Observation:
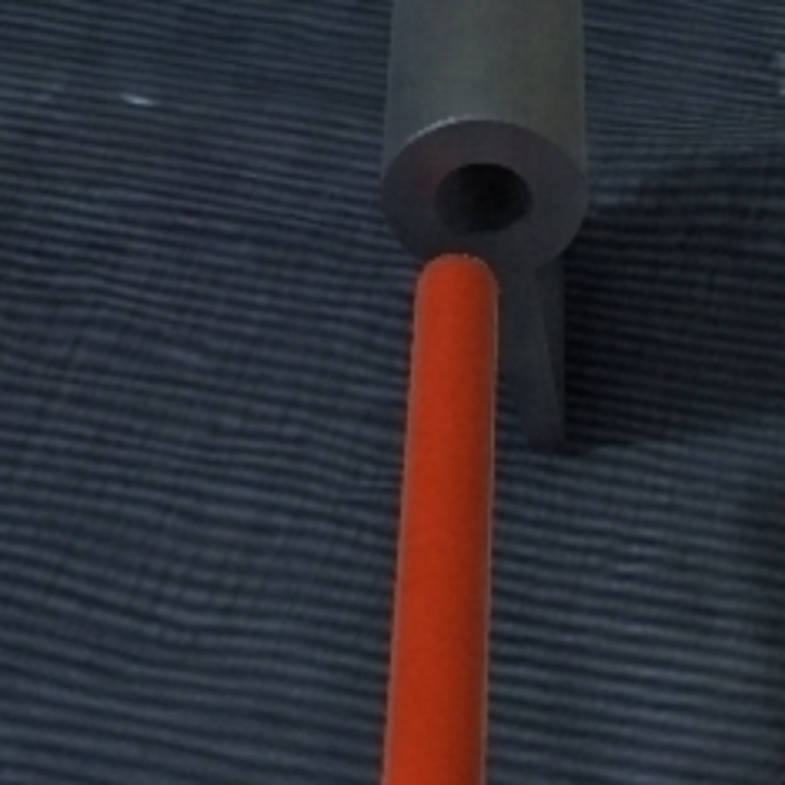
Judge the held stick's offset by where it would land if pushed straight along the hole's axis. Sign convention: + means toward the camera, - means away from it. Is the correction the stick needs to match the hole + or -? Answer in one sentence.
The correction is +.

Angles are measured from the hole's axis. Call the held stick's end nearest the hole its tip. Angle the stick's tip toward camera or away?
toward

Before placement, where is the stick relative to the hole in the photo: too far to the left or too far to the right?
It's too far to the left.

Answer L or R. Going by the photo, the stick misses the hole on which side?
L
